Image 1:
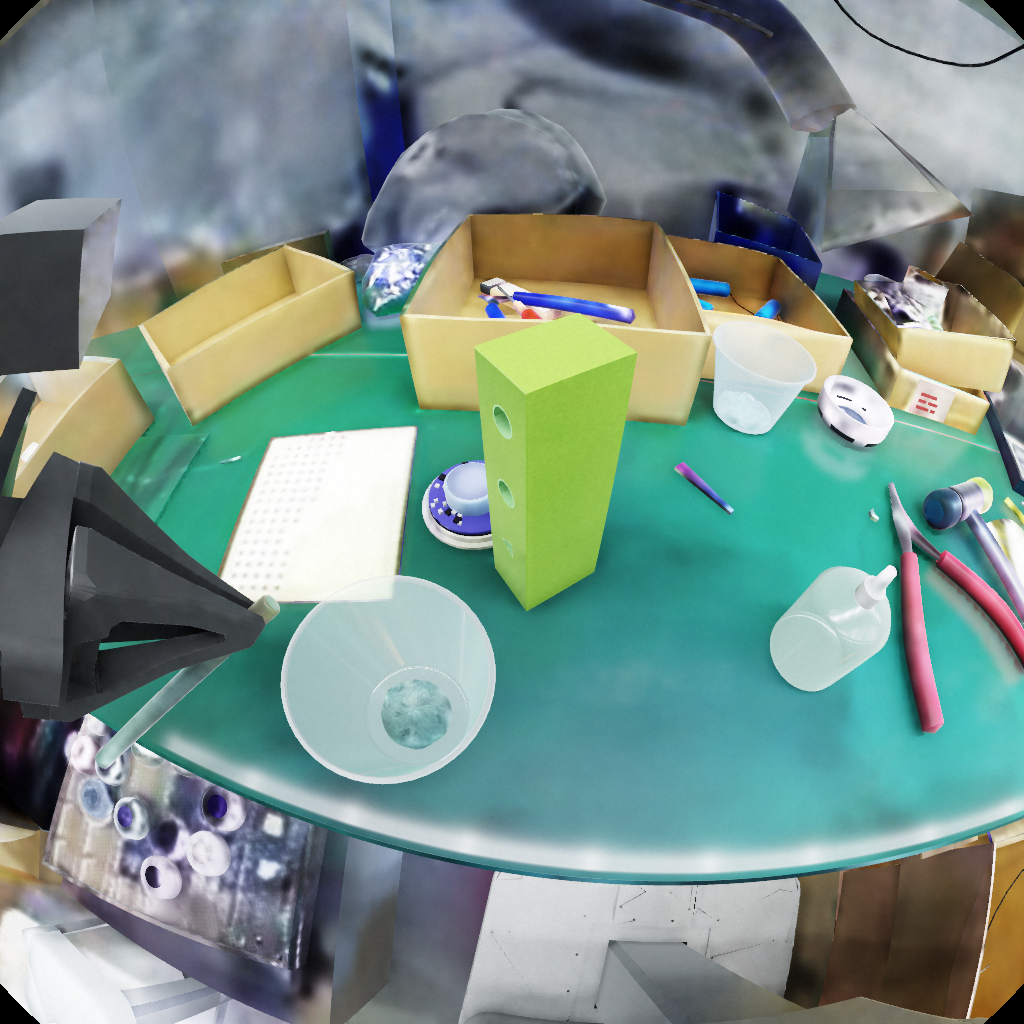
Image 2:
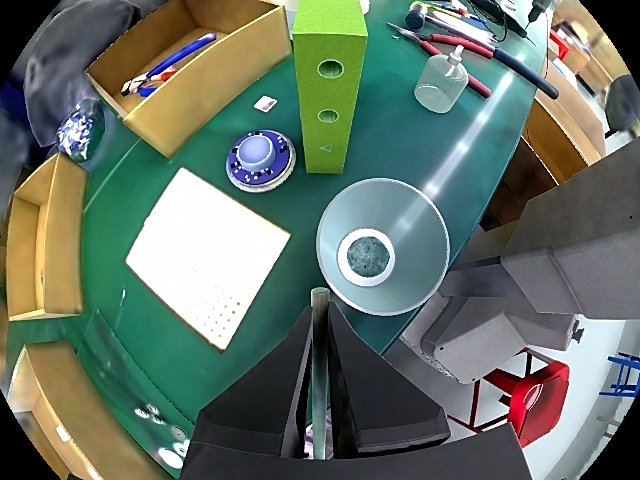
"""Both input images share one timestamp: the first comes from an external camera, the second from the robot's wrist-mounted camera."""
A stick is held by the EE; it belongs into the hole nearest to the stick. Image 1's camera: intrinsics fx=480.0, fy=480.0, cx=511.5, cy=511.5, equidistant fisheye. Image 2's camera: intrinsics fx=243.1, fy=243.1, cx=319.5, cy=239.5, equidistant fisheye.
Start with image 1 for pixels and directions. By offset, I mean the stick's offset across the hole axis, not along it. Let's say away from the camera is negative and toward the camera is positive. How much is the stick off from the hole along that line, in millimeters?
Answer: -1.3 mm
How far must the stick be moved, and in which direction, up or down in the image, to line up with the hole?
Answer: 1.9 mm down
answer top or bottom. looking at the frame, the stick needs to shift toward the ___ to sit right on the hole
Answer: bottom
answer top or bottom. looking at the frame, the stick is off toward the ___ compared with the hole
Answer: top
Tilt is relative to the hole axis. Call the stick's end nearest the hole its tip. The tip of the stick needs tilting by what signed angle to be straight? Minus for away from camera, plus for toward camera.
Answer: -14.9°
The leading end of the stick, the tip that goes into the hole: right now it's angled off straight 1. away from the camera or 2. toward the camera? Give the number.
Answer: 2
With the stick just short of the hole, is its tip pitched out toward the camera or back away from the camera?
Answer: Out toward the camera
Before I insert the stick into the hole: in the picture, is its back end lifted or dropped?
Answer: Dropped
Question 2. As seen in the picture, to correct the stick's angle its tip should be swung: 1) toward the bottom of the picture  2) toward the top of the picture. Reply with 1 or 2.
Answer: 1
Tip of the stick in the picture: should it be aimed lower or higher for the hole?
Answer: lower
